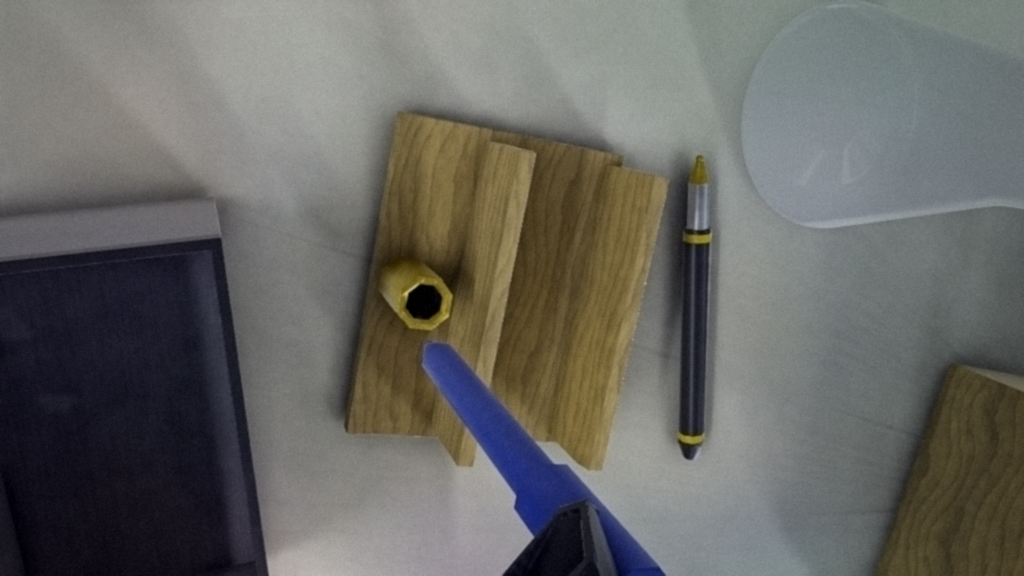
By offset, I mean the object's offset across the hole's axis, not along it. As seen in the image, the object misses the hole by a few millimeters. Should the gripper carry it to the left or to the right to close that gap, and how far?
To the right, 2.0 mm

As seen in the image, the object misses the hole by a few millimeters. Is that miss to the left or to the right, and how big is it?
To the left, 2.0 mm

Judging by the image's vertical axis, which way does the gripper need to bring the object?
Up

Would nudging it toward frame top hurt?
No

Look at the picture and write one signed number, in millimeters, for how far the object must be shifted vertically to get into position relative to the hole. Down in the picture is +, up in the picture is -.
-10.3 mm
